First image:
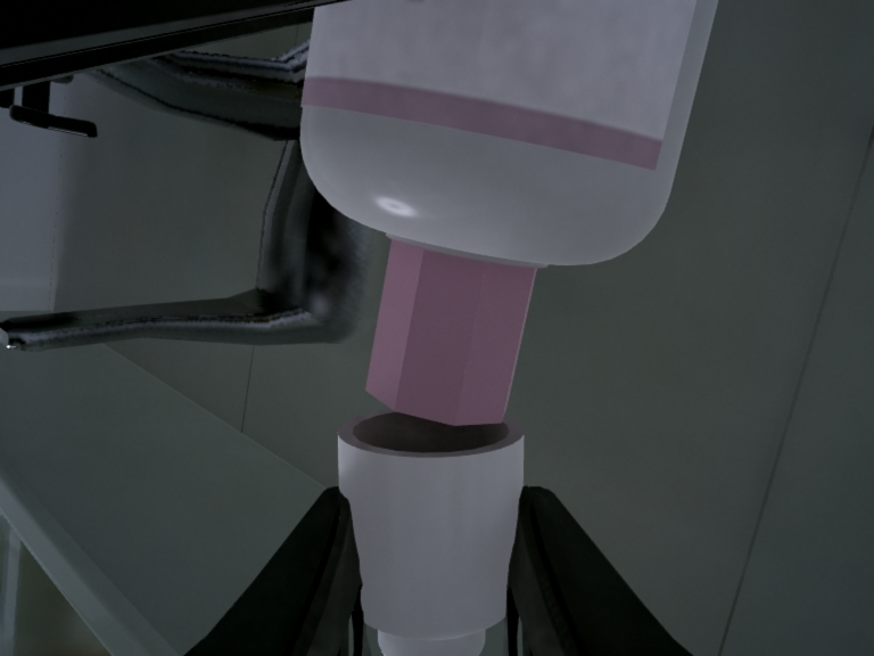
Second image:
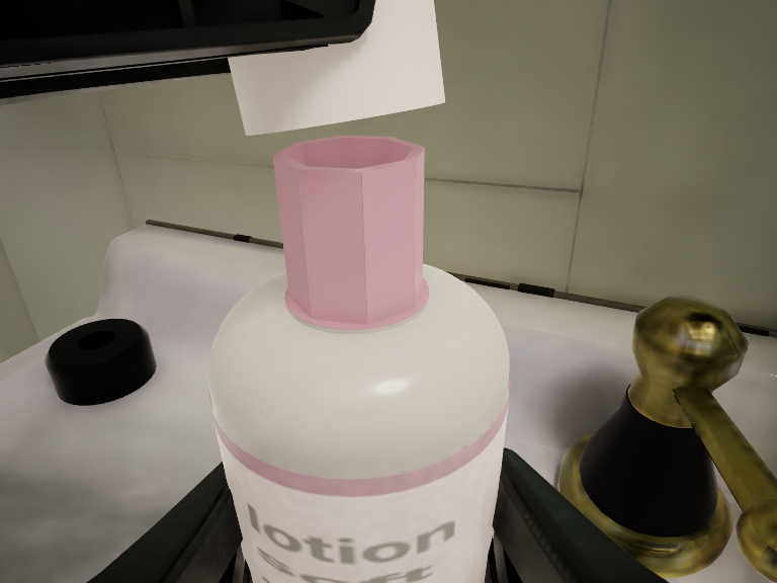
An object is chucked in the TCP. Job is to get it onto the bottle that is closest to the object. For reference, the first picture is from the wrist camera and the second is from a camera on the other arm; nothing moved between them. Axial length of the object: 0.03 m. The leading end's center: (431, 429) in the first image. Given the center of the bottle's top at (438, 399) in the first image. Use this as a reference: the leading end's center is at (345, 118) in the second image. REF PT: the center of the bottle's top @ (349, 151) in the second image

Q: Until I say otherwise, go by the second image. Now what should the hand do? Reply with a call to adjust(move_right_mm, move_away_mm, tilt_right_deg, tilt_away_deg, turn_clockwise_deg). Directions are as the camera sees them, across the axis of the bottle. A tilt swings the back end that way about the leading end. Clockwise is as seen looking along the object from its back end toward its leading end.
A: adjust(0.2, 0.2, 7, -9, 0)
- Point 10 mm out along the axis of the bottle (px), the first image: (424, 472)
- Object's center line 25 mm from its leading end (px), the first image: (431, 612)
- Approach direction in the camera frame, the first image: [0.18, -0.96, -0.21]
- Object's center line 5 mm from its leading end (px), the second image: (338, 73)
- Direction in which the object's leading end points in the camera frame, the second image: [0.15, 0.93, 0.33]
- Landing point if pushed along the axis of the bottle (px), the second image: (347, 151)
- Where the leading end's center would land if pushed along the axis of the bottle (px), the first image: (436, 399)
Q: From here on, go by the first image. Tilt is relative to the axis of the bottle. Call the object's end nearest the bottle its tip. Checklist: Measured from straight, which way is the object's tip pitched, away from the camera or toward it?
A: The tip is pitched 3° away from the camera.
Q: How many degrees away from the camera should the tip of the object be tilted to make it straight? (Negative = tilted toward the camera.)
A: -3°
